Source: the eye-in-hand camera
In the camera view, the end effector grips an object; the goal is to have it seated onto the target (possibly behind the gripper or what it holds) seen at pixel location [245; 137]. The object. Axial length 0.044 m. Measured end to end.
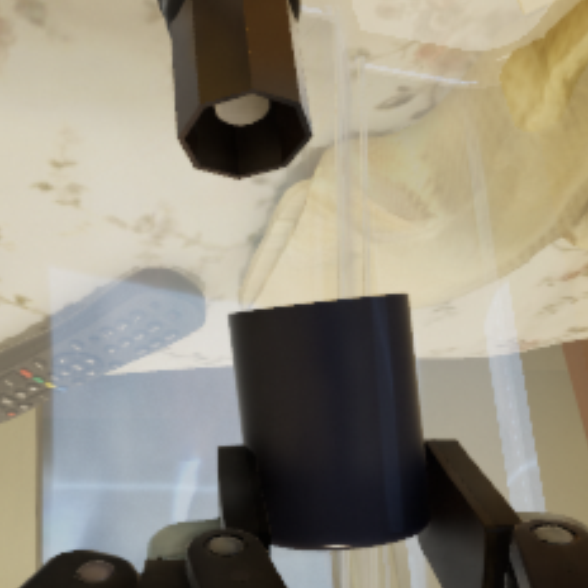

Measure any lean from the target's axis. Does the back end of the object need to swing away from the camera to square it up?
No
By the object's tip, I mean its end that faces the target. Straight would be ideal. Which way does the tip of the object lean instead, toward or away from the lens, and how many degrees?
Toward the lens, 27°
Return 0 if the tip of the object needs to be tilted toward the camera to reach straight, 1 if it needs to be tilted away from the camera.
1
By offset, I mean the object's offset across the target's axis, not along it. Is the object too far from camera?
Yes
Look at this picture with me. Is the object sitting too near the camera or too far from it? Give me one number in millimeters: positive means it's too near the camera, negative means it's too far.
-2.8 mm
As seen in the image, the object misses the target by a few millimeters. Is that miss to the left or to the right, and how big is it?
To the right, 10.1 mm
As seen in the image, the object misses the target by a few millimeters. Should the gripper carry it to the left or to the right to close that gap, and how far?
To the left, 10.1 mm
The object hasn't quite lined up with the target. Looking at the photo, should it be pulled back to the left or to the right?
It should be pulled back to the left.
